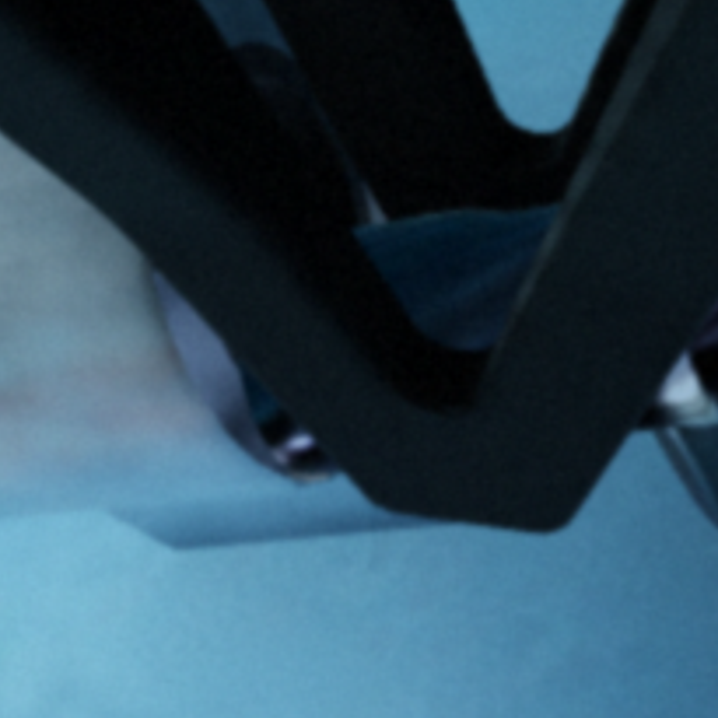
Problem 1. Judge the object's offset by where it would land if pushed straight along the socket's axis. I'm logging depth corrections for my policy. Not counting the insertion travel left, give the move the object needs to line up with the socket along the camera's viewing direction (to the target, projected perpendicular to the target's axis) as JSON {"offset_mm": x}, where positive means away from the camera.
{"offset_mm": 2.0}
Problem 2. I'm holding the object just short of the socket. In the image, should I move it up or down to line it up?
up
